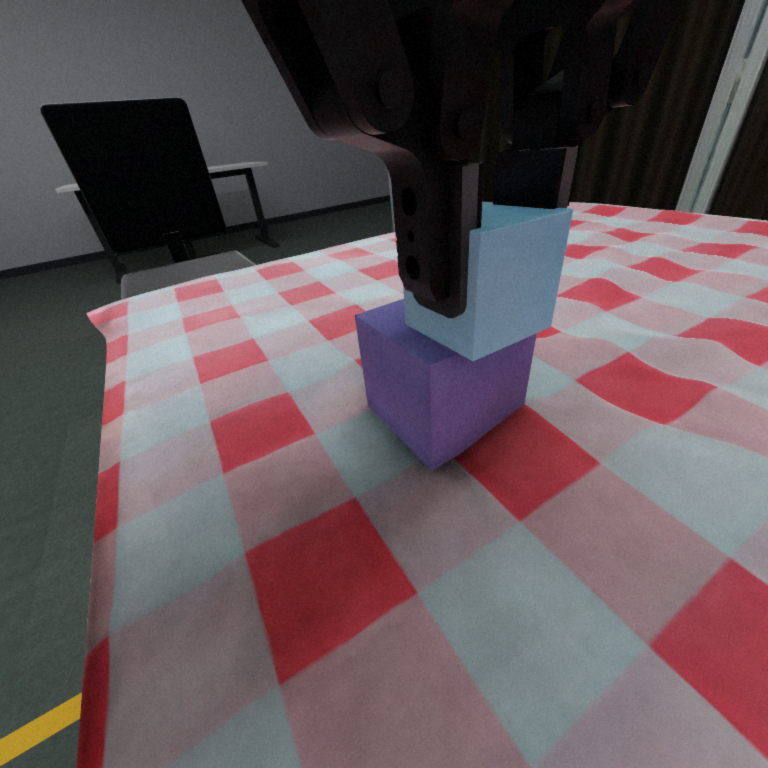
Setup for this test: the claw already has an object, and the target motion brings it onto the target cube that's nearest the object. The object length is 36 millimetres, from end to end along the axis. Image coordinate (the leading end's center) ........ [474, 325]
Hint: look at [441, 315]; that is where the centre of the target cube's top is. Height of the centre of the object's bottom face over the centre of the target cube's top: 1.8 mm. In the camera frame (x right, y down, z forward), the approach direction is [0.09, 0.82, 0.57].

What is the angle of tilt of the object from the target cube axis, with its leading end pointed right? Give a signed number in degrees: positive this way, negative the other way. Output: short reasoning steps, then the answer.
Leading end at [474, 325]
30 mm back along its center line: [479, 234]
If it were straight, that would be at [480, 235]
The difference has a component of 0.2 px left
At about 3.44 px/mm, that's 0.2 / 3.44 = 0.1 mm
Its rear end leans asin(0.1 / 30) = 0° that way
Answer: 0
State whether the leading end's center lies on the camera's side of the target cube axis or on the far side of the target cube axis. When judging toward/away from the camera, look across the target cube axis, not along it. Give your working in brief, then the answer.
Leading end at [474, 325], target cube at [441, 315]
Gap along the axis ≈ 1.8 mm
Pushed straight on, it lands at [474, 330]
Its miss has a component of 15.2 px towards the camera
Scale that way ≈ 1.19 px/mm
Offset = 15.2 / 1.19 = 12.8 mm
Answer: Camera's side
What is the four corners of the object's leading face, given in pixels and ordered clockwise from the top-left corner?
[405, 324], [476, 299], [551, 327], [473, 362]
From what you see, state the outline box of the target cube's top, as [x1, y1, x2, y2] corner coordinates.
[352, 282, 541, 365]
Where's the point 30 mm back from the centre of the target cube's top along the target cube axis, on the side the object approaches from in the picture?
[441, 233]
